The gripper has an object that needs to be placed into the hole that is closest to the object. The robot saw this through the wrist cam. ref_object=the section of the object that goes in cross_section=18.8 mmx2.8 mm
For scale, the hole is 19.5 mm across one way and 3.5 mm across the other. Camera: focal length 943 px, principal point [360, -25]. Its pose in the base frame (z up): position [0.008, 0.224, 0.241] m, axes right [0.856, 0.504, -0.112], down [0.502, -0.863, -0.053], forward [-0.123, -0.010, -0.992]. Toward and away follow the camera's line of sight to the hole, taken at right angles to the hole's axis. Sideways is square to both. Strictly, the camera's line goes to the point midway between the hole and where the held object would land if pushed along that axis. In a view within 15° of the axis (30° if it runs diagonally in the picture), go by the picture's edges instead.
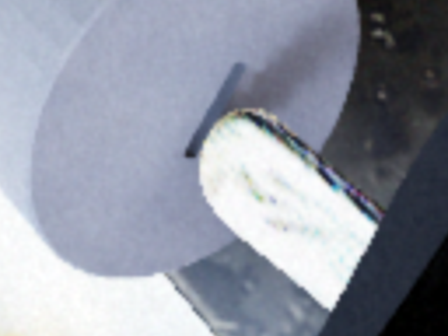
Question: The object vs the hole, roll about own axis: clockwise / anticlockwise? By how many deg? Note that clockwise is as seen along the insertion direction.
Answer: 0°
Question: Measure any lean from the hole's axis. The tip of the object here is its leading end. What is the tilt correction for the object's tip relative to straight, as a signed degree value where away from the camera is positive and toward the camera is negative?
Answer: -5°
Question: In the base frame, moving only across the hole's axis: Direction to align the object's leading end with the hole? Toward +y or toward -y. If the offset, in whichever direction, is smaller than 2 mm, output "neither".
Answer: +y
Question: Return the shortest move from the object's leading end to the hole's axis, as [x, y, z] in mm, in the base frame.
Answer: [-0.6, 4.1, 0.9]
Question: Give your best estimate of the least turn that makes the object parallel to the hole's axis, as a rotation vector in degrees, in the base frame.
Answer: [1, 5, -1]
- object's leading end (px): [211, 135]
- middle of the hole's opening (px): [215, 110]
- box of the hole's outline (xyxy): [183, 61, 247, 158]
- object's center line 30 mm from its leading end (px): [317, 227]
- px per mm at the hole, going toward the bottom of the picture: 5.9
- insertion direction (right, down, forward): [-0.68, -0.40, 0.61]
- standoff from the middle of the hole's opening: 1 mm
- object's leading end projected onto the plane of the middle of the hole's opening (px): [207, 131]
